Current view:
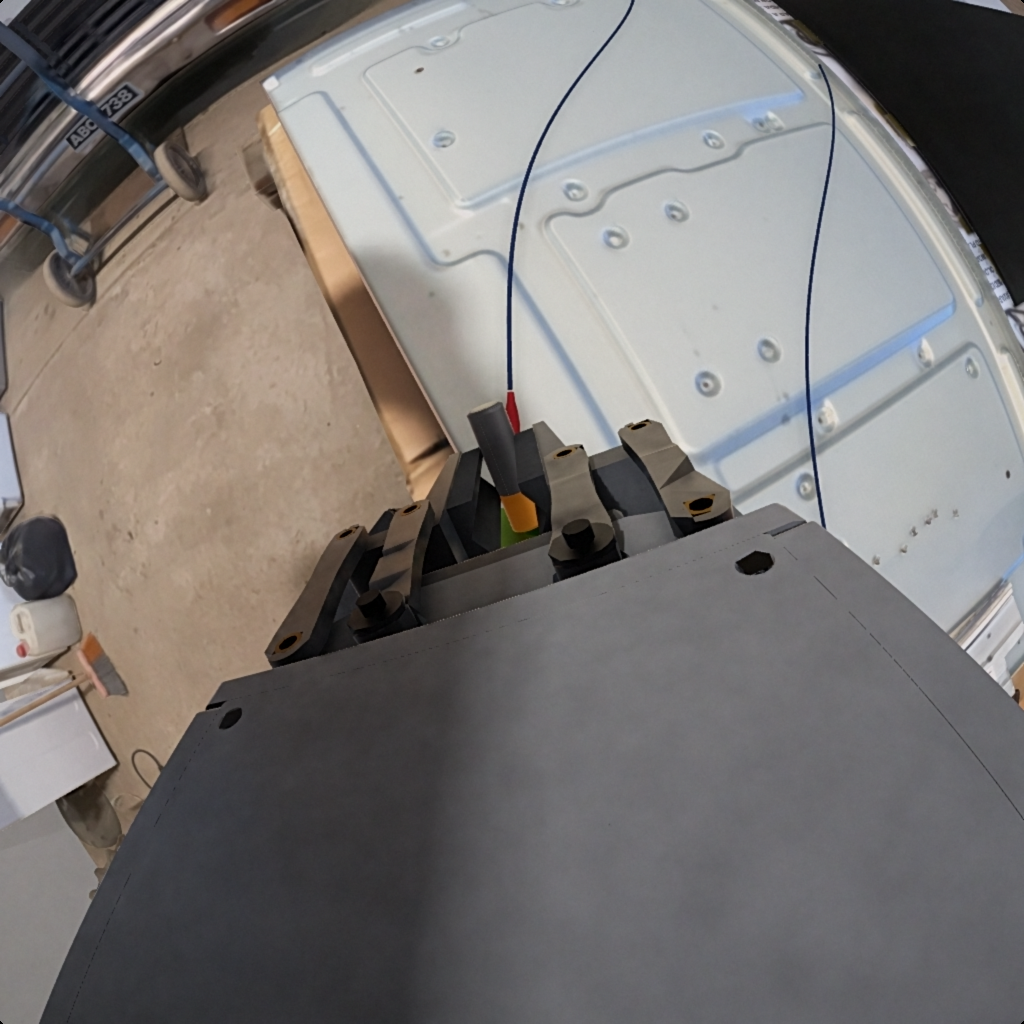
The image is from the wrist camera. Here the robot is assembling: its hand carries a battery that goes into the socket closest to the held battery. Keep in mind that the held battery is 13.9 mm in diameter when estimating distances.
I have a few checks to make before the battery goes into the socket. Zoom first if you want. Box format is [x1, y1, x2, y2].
[430, 390, 640, 600]
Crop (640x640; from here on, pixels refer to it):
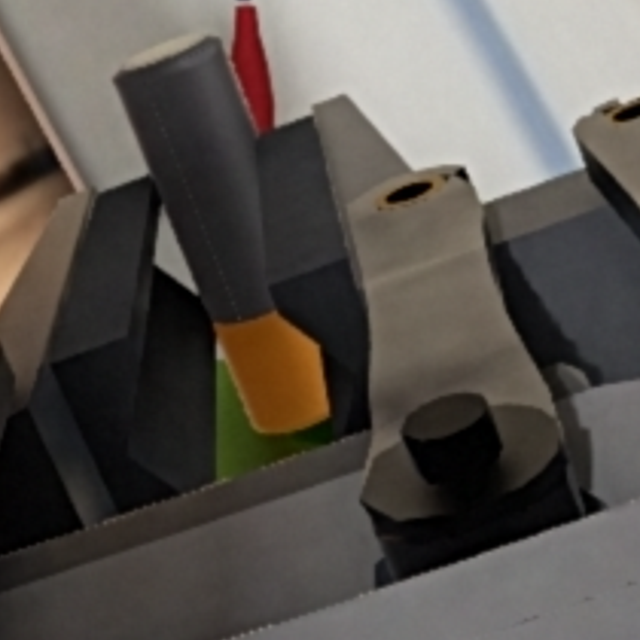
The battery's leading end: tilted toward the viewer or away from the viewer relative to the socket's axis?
toward
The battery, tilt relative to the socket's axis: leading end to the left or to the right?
right
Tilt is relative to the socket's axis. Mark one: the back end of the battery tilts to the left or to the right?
left
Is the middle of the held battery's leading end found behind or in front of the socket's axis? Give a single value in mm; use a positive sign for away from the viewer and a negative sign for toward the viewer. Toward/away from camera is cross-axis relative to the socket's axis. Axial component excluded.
-2.2
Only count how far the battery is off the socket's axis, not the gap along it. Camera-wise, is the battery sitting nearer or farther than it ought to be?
nearer
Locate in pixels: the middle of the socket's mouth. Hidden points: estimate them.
(340, 403)
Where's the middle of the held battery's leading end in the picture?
(308, 417)
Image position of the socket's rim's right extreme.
(402, 383)
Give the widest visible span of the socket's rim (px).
130 px
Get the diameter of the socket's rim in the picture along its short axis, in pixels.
70 px
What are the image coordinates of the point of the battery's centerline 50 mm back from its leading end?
(164, 53)
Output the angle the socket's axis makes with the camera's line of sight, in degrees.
57.5°
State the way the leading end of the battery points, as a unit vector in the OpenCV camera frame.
[0.35, 0.87, 0.36]
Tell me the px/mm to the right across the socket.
7.7
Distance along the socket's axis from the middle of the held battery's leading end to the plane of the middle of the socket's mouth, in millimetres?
1.1 mm
